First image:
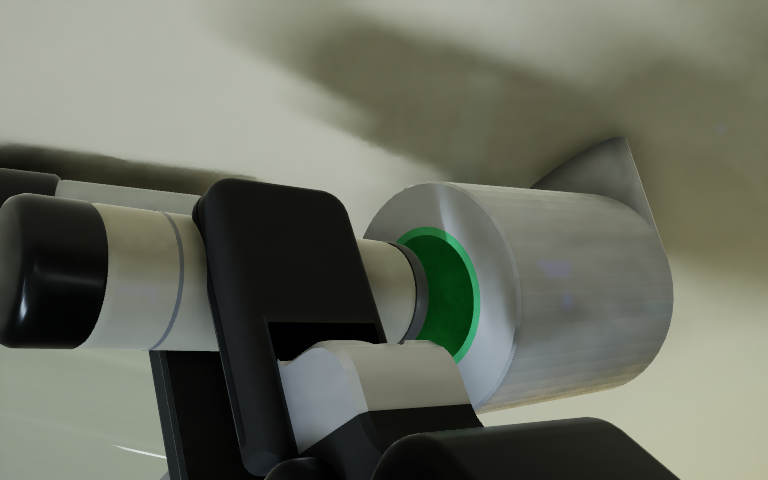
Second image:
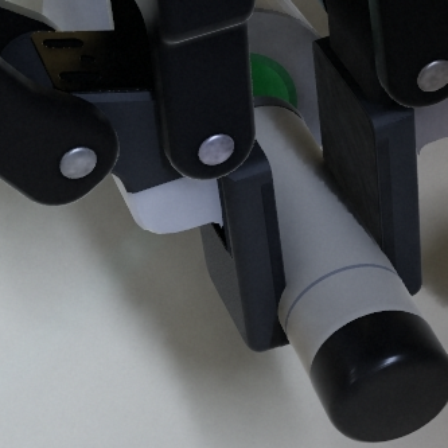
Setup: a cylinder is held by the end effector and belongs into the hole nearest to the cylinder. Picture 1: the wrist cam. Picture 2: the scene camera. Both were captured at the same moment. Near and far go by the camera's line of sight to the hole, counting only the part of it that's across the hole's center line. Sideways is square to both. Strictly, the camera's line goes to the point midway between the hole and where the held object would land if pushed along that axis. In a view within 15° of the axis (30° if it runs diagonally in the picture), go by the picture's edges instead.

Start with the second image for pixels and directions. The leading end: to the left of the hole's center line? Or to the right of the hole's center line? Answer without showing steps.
Right
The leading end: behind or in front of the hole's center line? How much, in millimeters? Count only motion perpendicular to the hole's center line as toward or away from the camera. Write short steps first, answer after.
The second image: leading end at (248, 139), hole at (227, 118)
The first image: leading end at (391, 298), hole at (425, 300)
Let g be the gap along the axis, d the offset away from the second image's camera, and s the offset to the right in the second image
s ≈ 0.9 mm
In the second image it looks 4.9 mm out along the axis: 0.62 g + 0.79 d = 4.9
In the first image it looks -0.5 mm across the axis (down is positive): -0.7 d + 0.71 s = -0.5
Solving: g = 5.8 mm, d = 1.6 mm
Answer: 1.6 mm behind
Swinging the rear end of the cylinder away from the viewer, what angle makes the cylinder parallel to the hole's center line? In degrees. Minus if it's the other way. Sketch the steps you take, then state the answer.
Leading end at (248, 139)
50 mm back along its center line: (367, 351)
If it were straight, that would be at (377, 326)
The difference has a component of 17.0 px away from the viewer
At about 4.95 px/mm, that's 17.0 / 4.95 = 3.4 mm
Its rear end leans asin(3.4 / 50) = 4° that way, so its leading end points toward the viewer
Answer: -4
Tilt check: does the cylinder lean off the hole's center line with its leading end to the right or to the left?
Right
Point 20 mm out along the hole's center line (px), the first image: (329, 304)
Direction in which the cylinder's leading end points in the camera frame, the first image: [0.76, 0.10, 0.65]
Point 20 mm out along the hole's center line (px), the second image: (271, 183)
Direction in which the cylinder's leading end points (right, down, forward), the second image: [-0.19, -0.66, 0.72]
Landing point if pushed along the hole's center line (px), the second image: (236, 121)
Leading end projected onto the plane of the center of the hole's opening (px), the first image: (417, 297)
